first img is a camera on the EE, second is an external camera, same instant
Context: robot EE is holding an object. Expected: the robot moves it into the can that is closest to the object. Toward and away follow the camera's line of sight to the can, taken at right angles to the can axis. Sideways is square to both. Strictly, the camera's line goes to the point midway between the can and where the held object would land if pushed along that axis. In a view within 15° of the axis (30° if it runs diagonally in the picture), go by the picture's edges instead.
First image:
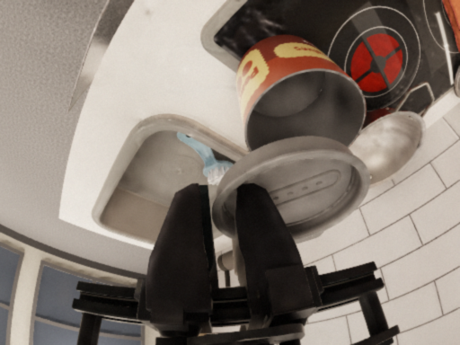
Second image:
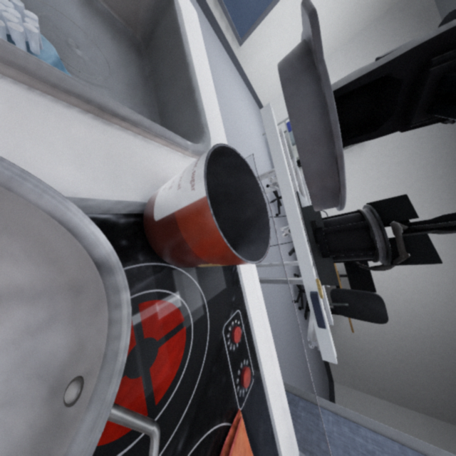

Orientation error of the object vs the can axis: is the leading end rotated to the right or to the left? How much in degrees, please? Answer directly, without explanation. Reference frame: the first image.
Left, 0.9 degrees

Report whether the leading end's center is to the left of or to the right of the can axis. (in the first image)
Left

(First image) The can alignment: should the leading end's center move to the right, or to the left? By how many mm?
Right, 19 mm

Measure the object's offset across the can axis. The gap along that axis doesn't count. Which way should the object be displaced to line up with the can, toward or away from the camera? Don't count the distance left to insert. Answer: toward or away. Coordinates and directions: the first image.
toward

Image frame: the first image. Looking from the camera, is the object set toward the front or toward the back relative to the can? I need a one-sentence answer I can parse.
It is set toward the back.

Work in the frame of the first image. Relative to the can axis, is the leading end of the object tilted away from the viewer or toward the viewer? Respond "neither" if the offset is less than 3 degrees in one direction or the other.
neither

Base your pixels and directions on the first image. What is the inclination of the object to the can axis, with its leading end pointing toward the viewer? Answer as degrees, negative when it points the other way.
-0.7
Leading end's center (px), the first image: (289, 190)
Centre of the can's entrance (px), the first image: (309, 128)
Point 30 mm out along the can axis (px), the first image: (330, 175)
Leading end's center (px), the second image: (298, 149)
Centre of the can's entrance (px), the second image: (247, 203)
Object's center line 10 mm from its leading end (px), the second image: (323, 136)
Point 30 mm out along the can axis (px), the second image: (308, 181)
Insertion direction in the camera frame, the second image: [-0.79, 0.21, 0.57]
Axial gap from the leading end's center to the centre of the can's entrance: 29 mm
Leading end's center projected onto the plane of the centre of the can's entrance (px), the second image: (245, 175)
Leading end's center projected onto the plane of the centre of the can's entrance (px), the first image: (275, 143)
